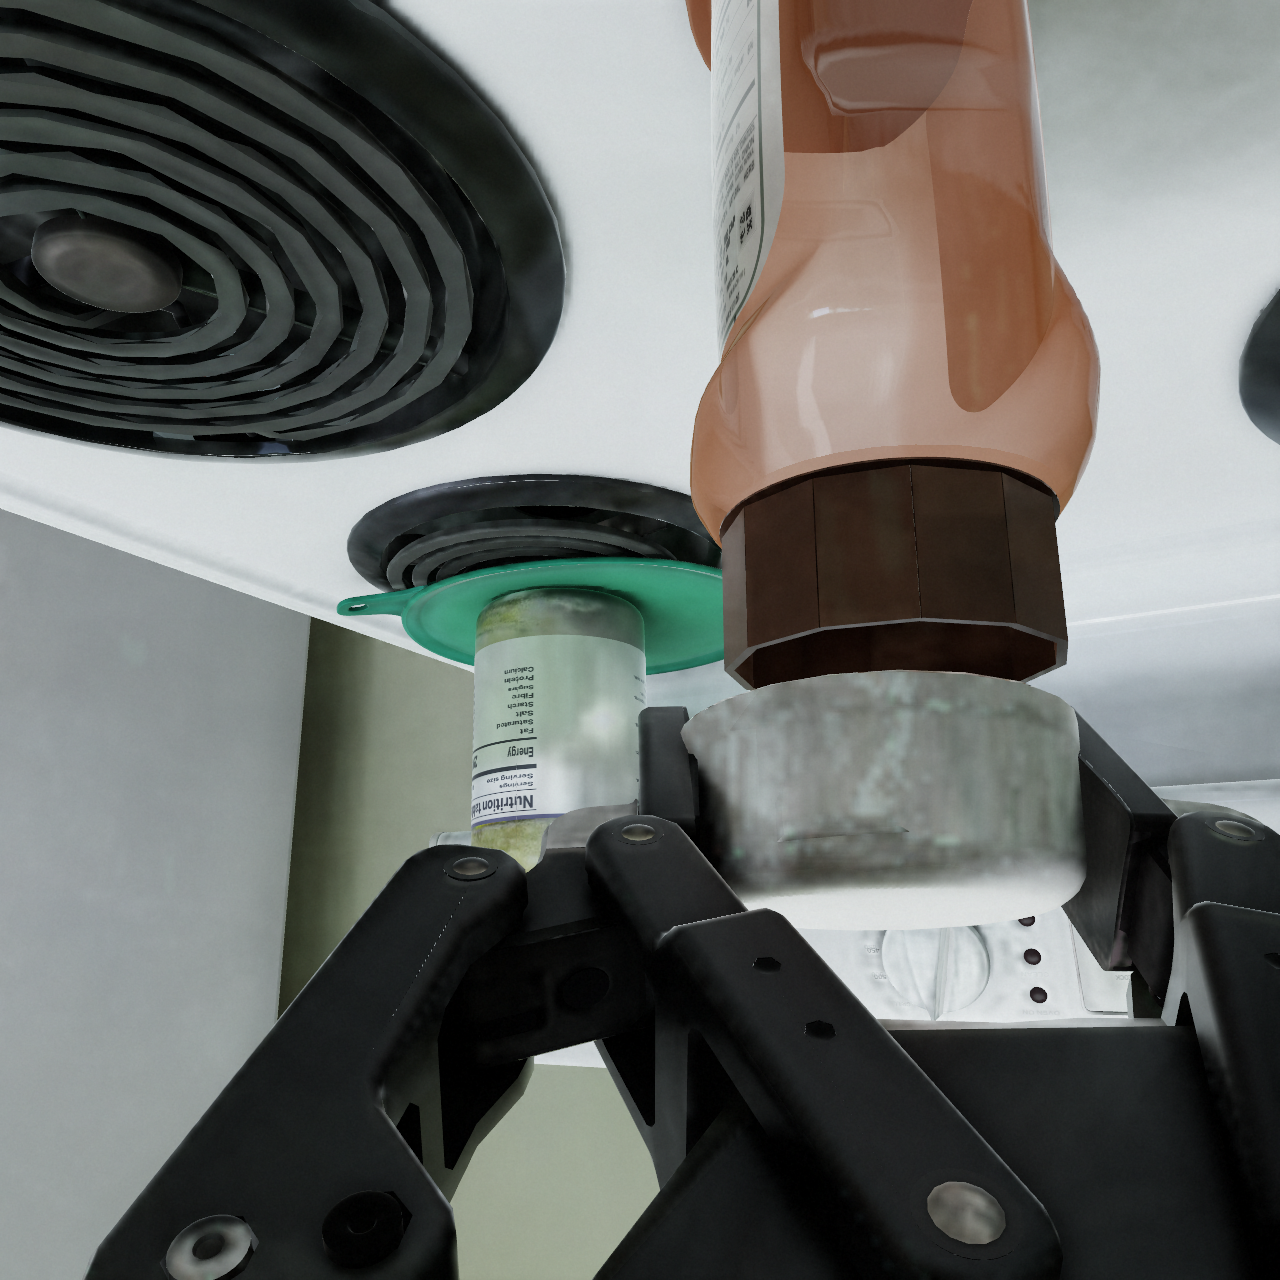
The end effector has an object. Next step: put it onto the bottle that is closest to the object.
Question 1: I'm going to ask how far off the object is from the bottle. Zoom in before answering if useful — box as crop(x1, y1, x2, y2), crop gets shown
crop(580, 400, 1280, 1100)
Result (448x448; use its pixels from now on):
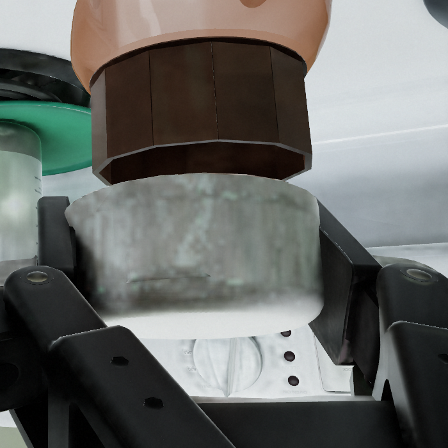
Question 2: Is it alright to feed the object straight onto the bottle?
Not yet. Tilt the object's tail end 6° to the far side, pivoting on its leading end. Move the object 4 mm right. Then guide it straight on.
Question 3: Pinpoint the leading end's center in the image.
(186, 214)
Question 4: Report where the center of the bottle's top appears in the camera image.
(200, 171)
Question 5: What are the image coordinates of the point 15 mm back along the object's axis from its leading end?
(191, 282)
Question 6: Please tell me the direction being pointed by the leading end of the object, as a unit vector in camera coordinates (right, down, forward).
[0.01, -0.93, 0.37]
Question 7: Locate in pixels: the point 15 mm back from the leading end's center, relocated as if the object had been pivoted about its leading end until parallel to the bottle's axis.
(189, 283)
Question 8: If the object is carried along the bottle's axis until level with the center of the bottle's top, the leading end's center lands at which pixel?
(184, 172)
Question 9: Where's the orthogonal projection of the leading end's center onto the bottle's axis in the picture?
(203, 213)
